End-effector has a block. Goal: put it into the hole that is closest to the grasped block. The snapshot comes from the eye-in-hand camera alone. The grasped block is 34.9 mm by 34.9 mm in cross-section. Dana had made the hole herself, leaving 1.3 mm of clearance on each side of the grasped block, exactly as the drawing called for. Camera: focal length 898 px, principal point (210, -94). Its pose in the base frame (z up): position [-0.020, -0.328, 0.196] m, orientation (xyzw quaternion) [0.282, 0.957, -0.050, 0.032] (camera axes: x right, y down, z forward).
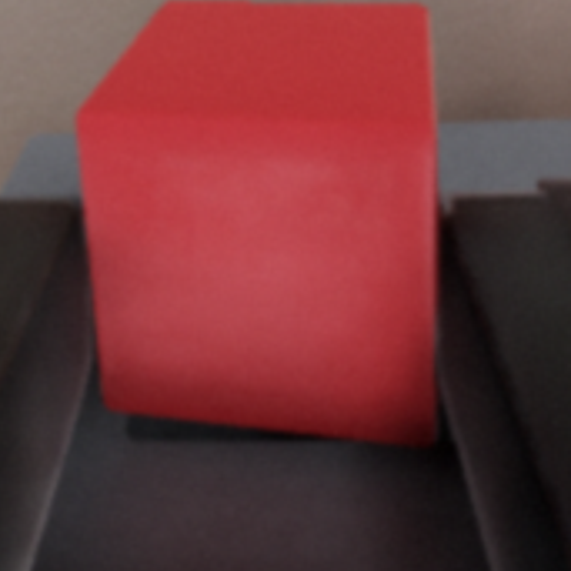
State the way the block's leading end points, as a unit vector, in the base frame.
[0.49, 0.82, -0.29]
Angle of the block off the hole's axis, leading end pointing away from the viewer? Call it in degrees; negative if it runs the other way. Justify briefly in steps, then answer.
Leading end at (284, 322)
30 mm back along its center line: (274, 89)
If it were straight, that would be at (271, 94)
The difference has a component of 4.8 px away from the viewer
At about 4.05 px/mm, that's 4.8 / 4.05 = 1.2 mm
Its back end leans asin(1.2 / 30) = 2° that way, so its leading end points toward the viewer
=> -2
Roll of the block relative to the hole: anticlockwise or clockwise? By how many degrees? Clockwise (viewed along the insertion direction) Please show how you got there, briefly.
Across its leading end, its midline runs from (145, 309) to (434, 335)
Matched to the hole, that would run from (141, 322) to (432, 321)
So it's rolled about 8° clockwise
=> Clockwise, 8°
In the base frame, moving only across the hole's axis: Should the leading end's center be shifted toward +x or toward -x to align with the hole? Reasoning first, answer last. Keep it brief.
Move to the right ≈ 1.8 mm, along [-0.87, 0.50, -0.02]
Move away from the viewer ≈ 2.3 mm, along [-0.15, -0.30, -0.94]
x: 1.8 × -0.87 + 2.3 × -0.15 = -1.9 mm
=> -x
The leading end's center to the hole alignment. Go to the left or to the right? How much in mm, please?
Right, 1.8 mm
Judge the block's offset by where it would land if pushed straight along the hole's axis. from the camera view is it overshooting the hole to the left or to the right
to the left
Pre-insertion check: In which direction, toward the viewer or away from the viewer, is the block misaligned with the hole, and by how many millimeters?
Toward the viewer, 2.3 mm
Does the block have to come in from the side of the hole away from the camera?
No
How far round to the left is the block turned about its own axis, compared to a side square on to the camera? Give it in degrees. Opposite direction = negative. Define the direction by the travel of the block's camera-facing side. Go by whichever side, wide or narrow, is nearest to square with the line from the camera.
9
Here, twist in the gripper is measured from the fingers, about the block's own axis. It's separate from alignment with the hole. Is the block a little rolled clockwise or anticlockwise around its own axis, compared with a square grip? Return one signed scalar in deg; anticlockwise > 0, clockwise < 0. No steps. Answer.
-8
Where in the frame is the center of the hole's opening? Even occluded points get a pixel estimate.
(299, 314)
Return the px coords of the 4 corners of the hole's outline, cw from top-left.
(165, 225), (429, 220), (491, 440), (123, 441)
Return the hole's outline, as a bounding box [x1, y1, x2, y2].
[123, 220, 491, 441]
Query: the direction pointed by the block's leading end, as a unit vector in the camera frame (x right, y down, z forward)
[0.06, 0.98, 0.21]
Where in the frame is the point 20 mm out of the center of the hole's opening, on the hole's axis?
(291, 168)
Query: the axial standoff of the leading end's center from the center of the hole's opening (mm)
0.8 mm
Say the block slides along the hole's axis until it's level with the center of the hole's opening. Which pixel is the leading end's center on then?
(285, 327)
